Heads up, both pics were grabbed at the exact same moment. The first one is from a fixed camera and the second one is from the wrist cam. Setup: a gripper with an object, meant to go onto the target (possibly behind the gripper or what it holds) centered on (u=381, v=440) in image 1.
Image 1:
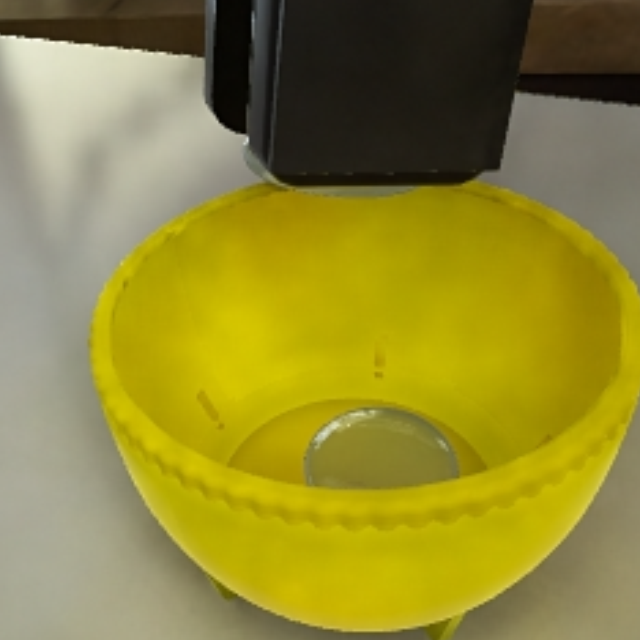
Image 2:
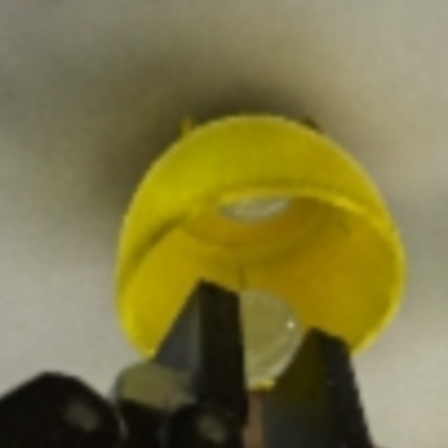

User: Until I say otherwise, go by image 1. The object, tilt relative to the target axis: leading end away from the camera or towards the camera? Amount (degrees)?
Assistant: 13° towards
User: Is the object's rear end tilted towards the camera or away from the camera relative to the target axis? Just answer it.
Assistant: away
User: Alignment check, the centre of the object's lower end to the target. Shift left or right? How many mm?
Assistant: 5.0 mm right
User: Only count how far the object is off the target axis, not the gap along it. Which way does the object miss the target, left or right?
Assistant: left
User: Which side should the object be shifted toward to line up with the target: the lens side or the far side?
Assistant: the lens side
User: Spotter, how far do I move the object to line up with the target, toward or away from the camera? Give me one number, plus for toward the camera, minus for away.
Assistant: +3.6 mm
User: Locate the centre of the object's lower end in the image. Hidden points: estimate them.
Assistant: (337, 176)
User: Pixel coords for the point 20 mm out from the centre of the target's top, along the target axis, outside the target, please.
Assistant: (384, 318)
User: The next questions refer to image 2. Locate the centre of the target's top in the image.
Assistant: (255, 199)
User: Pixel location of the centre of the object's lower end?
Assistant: (248, 331)
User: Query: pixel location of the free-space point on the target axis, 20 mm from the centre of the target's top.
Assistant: (268, 265)
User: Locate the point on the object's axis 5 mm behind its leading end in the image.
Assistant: (250, 347)
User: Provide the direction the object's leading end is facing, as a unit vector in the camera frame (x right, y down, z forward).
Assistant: [-0.16, -0.50, 0.85]
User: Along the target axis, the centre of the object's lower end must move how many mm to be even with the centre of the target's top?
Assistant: 36.2 mm
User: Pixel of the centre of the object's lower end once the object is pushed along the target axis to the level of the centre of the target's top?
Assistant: (227, 203)
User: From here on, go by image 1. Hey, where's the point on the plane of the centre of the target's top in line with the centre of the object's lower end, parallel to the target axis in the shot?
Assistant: (342, 419)
